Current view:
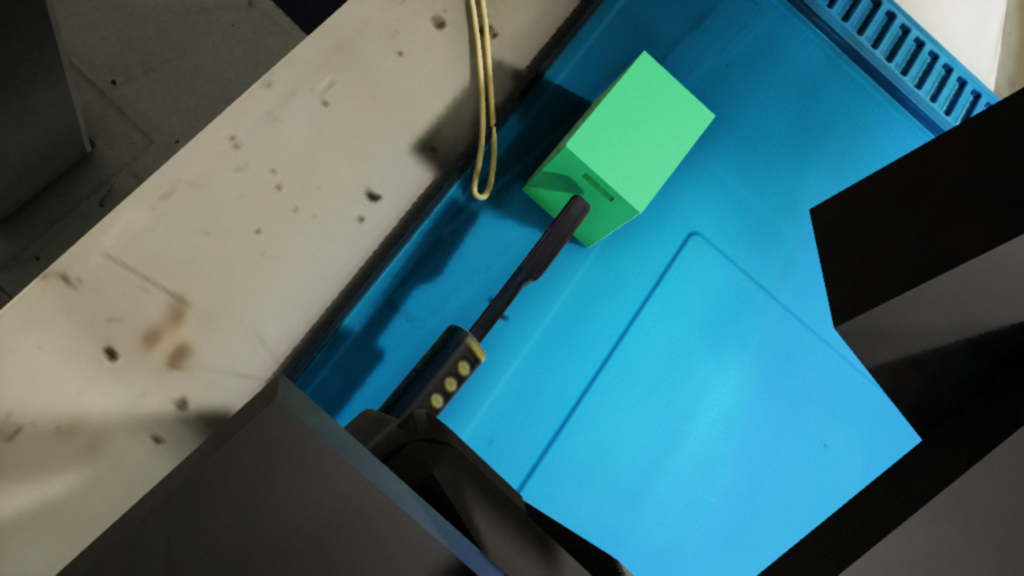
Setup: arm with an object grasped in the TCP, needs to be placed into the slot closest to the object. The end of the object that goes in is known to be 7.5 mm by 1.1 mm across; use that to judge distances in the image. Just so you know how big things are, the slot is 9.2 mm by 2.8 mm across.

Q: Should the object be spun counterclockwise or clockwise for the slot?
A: Counterclockwise
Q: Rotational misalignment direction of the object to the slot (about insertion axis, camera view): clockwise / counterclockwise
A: clockwise
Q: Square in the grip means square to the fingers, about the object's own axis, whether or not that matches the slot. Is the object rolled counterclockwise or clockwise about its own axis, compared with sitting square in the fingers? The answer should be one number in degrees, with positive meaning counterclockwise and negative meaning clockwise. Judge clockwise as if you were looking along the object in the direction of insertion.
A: -16
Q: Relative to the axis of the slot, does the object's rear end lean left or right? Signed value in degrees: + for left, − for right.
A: +1
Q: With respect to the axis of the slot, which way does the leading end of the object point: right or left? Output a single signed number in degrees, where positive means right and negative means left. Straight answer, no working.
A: +1
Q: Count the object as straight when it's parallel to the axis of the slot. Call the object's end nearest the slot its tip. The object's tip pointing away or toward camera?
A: toward
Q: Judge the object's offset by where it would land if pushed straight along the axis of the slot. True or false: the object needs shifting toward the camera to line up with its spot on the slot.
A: True
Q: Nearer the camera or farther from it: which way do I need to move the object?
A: Nearer the camera.
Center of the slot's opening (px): (598, 187)
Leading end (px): (585, 199)
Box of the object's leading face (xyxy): [578, 190, 592, 208]
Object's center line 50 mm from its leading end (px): (453, 359)
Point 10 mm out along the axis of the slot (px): (574, 217)
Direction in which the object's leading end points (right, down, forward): [0.60, -0.73, 0.33]
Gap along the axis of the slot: 3.5 mm
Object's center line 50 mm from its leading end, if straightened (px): (457, 358)
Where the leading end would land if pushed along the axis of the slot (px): (593, 189)
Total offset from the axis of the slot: 2.2 mm
